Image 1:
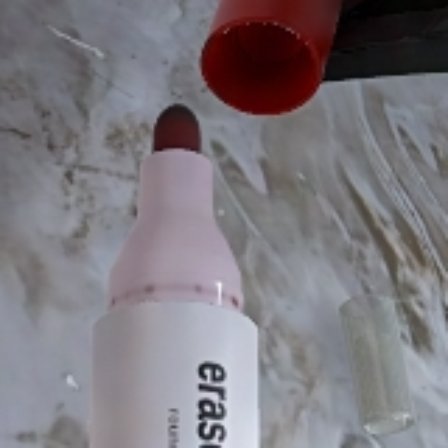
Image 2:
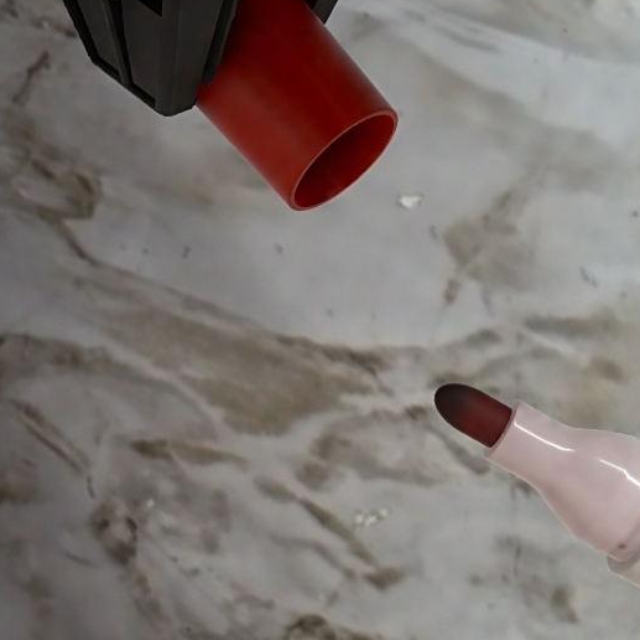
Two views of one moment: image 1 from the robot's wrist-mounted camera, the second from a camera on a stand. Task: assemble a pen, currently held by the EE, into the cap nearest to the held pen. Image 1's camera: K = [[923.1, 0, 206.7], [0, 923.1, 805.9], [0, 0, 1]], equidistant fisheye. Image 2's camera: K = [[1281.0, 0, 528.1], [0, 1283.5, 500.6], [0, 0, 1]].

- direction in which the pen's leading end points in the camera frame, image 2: [-0.85, -0.47, -0.25]

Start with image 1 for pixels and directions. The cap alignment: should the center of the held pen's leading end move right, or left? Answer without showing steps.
right

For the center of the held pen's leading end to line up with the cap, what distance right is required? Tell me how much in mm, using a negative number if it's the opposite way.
7
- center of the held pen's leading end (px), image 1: (177, 106)
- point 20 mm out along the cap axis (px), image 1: (238, 143)
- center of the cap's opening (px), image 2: (344, 161)
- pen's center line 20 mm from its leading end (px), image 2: (595, 482)
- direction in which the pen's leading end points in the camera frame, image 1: [0.00, -0.99, -0.14]

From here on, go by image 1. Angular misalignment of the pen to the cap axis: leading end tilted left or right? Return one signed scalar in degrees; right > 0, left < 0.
-14.4

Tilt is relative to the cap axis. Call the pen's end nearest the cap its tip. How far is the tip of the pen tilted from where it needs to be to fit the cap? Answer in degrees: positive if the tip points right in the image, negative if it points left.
-14.4°
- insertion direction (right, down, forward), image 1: [0.16, -0.95, 0.28]
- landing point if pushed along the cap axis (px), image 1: (218, 10)
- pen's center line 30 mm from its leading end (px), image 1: (173, 364)

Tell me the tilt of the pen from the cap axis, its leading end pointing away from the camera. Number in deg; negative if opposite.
-22.0

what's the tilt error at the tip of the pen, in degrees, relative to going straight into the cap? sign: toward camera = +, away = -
+22.0°

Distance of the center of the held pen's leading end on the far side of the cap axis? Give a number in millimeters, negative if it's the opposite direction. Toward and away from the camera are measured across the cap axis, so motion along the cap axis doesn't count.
-7

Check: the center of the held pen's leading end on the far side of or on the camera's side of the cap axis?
camera's side
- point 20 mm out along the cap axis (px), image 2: (464, 299)
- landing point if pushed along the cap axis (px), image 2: (273, 204)
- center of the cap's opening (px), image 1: (260, 68)
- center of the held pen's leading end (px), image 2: (435, 391)

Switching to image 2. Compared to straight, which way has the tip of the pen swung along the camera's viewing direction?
Toward the camera

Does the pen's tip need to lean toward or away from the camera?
It needs to lean away from the camera.

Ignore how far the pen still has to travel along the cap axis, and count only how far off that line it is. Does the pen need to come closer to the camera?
No.

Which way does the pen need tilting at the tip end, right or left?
Right
